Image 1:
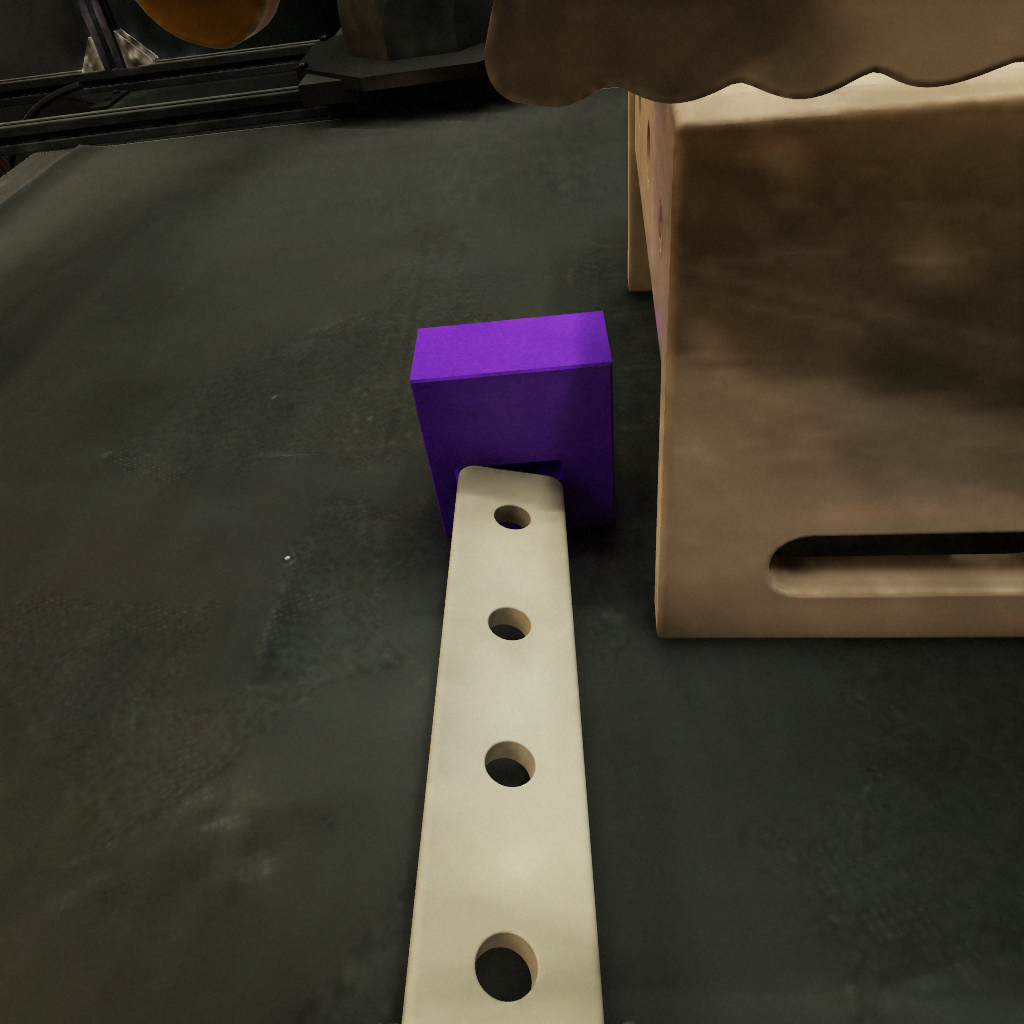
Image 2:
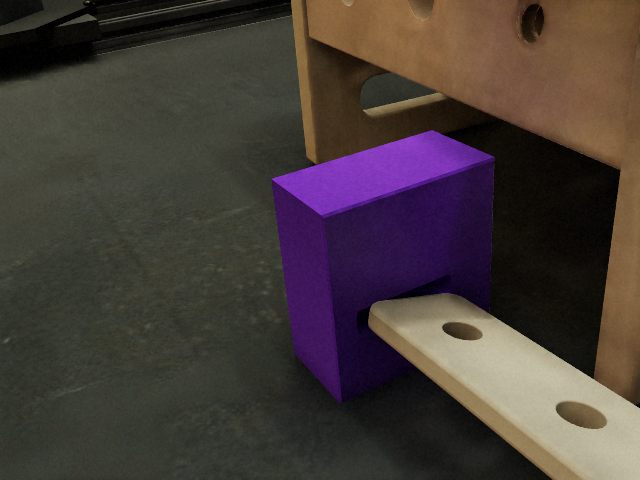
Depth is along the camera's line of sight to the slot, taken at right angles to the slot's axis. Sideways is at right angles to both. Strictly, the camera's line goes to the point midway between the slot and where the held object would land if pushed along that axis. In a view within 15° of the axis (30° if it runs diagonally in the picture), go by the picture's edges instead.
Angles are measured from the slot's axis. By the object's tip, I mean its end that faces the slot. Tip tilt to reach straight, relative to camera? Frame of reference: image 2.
2° toward the camera.
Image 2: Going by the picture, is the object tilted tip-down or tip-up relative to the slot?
tip-down
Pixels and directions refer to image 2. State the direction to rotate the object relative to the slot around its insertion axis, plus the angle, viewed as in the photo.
counterclockwise, 15°
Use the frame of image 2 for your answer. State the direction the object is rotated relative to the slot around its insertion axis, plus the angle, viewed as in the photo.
clockwise, 15°
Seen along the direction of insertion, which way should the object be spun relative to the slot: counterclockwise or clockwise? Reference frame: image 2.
It should be spun counterclockwise.
